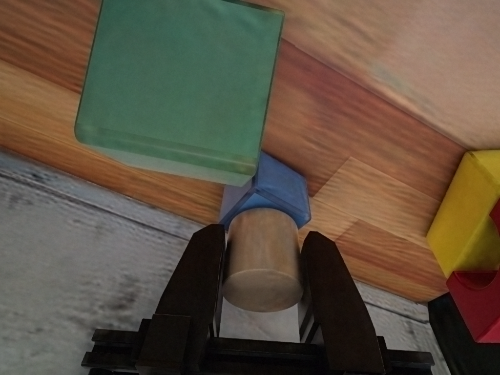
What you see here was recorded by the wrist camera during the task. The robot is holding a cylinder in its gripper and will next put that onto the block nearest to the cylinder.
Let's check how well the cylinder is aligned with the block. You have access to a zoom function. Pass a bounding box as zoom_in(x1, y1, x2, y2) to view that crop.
zoom_in(160, 140, 350, 330)
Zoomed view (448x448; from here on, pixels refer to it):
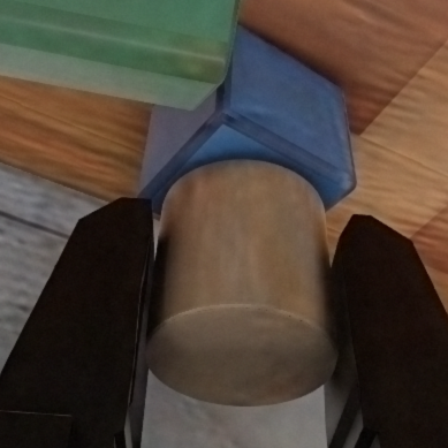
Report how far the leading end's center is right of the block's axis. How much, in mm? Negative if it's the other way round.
0
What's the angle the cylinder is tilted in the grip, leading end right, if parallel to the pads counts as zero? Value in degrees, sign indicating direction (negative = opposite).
0
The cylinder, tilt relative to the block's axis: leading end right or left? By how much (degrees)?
0°
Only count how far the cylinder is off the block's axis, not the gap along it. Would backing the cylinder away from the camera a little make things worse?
Yes
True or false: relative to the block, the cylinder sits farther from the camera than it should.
True
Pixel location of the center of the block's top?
(244, 197)
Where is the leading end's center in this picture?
(242, 214)
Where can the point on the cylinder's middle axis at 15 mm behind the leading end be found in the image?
(241, 284)
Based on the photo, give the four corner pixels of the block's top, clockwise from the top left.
(218, 112), (360, 187), (264, 266), (133, 207)
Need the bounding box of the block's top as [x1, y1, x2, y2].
[133, 112, 360, 266]
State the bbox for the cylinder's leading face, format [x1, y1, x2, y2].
[162, 157, 324, 263]
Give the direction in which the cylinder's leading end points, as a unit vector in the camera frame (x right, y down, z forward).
[0.05, -0.66, 0.75]
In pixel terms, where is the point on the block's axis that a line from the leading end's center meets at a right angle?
(243, 205)
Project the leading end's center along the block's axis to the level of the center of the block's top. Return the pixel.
(243, 206)
